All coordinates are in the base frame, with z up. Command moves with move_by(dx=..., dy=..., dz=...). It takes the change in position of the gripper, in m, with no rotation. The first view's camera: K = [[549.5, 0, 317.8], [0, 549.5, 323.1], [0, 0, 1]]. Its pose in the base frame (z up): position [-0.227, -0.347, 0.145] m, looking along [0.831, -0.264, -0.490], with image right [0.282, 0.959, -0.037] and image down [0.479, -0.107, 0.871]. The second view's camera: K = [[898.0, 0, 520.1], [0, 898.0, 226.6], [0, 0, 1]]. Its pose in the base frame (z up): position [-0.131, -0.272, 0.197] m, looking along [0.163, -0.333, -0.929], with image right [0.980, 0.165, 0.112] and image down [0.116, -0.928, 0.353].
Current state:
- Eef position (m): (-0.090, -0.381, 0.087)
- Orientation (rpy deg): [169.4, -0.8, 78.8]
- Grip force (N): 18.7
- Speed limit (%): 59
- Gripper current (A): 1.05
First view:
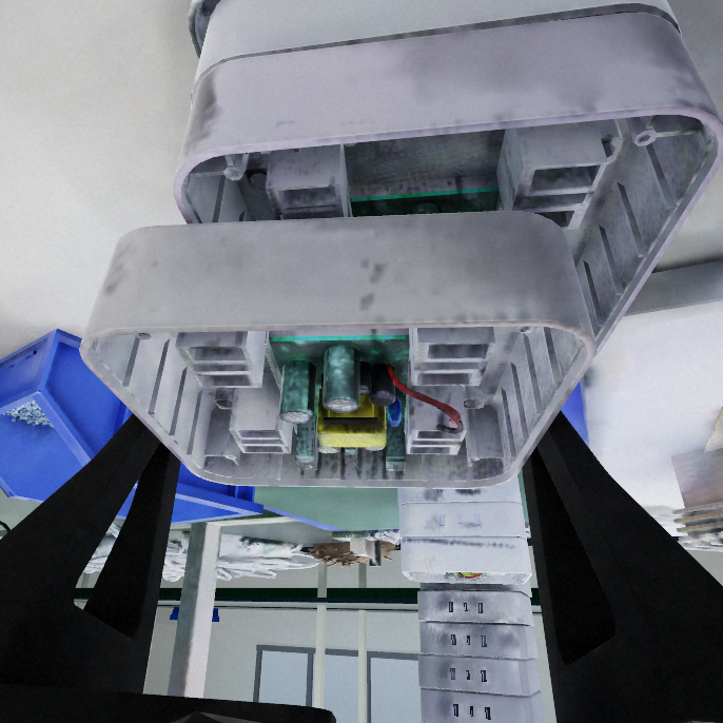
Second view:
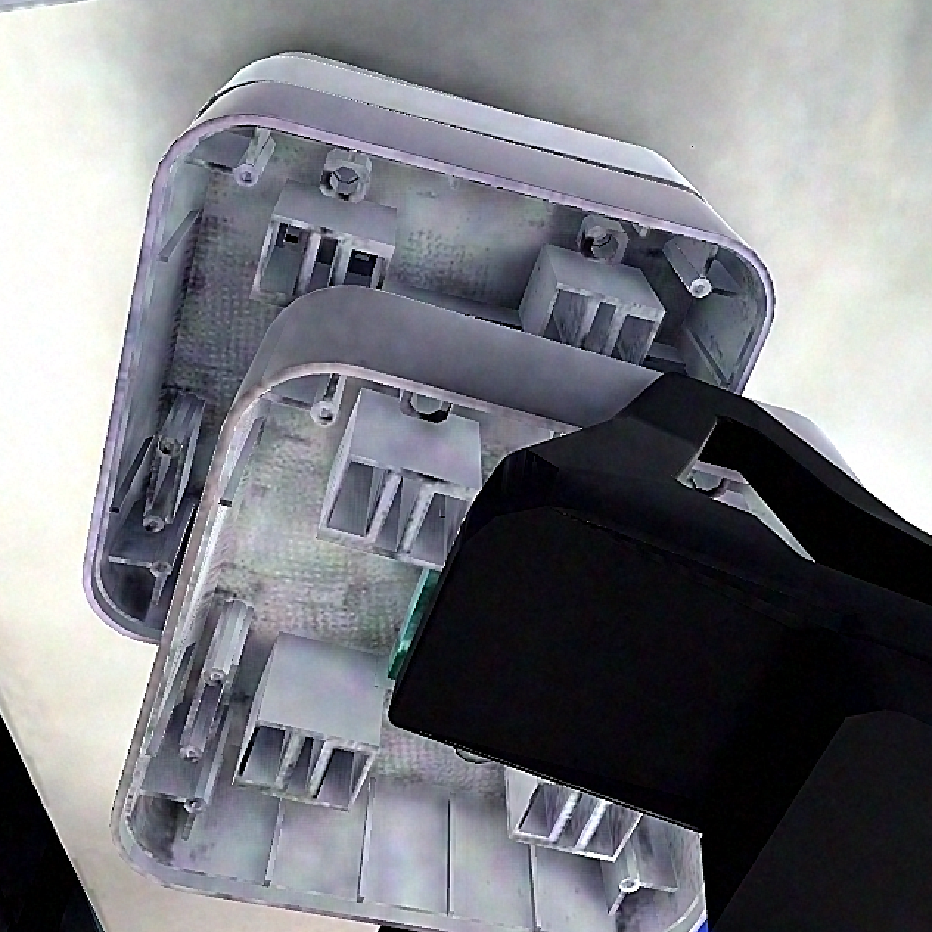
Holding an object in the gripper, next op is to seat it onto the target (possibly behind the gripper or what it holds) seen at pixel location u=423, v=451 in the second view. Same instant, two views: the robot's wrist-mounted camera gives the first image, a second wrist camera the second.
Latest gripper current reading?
1.05 A
